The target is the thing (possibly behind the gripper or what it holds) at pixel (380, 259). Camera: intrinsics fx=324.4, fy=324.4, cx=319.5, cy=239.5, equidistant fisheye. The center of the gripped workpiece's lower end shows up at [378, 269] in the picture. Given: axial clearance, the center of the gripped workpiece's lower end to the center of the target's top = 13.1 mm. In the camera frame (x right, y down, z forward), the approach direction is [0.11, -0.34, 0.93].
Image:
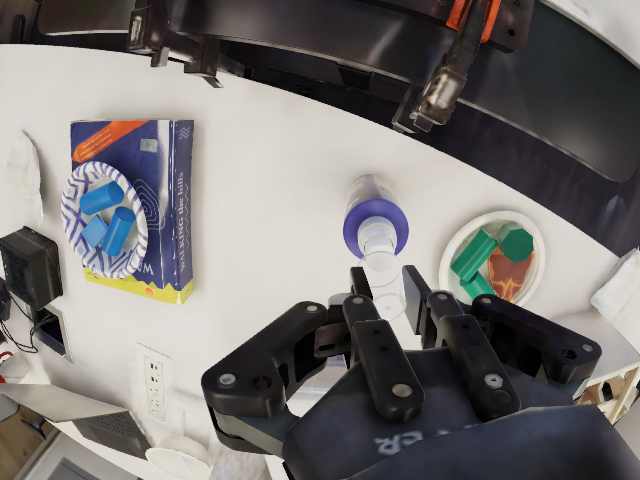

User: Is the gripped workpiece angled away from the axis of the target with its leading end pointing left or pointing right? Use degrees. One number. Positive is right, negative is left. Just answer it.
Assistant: -4
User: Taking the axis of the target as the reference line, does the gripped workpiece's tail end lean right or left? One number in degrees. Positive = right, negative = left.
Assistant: 4
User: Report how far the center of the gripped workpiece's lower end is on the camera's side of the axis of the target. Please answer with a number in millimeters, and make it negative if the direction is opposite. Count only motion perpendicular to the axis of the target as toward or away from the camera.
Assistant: -0.3
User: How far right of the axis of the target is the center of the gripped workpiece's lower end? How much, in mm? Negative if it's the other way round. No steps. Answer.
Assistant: -1.8
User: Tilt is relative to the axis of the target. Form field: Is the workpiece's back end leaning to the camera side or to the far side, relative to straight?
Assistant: The back end leans 13° to the far side.
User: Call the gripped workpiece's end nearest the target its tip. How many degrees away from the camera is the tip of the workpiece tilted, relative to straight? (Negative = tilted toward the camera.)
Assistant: -13°
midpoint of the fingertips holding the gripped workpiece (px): [380, 281]
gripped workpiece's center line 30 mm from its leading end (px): [387, 306]
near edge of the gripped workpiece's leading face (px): [376, 250]
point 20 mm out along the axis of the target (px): [382, 274]
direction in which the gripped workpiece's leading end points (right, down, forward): [0.00, -0.52, 0.85]
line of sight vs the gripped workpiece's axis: 38°
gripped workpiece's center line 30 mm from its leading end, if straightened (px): [381, 296]
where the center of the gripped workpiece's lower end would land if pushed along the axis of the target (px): [377, 260]
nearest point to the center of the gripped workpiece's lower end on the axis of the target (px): [381, 268]
